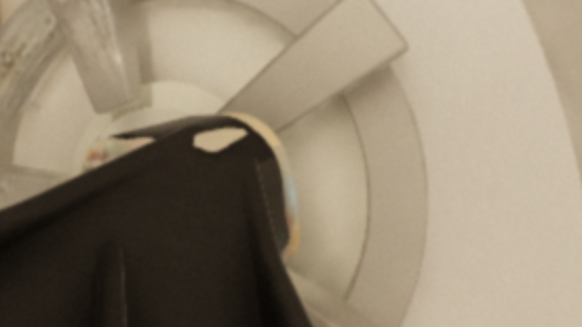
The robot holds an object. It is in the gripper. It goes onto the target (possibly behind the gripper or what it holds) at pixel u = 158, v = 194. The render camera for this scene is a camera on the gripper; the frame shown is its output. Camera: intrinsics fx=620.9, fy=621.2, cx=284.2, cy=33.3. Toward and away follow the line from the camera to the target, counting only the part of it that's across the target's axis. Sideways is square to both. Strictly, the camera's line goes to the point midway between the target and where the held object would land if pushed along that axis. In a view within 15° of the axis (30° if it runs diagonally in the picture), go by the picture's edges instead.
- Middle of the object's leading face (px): (241, 186)
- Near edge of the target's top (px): (232, 156)
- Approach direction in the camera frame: [0.22, 0.06, 0.97]
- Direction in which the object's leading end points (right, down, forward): [0.60, -0.16, 0.78]
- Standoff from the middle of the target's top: 25.2 mm
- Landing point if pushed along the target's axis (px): (272, 168)
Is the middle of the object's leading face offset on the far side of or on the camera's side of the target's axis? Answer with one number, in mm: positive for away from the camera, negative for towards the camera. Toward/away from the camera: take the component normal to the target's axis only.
-29.2
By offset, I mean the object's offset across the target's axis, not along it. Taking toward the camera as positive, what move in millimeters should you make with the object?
-29.2 mm
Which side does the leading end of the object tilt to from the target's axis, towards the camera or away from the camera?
Towards
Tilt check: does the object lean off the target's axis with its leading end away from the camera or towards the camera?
Towards
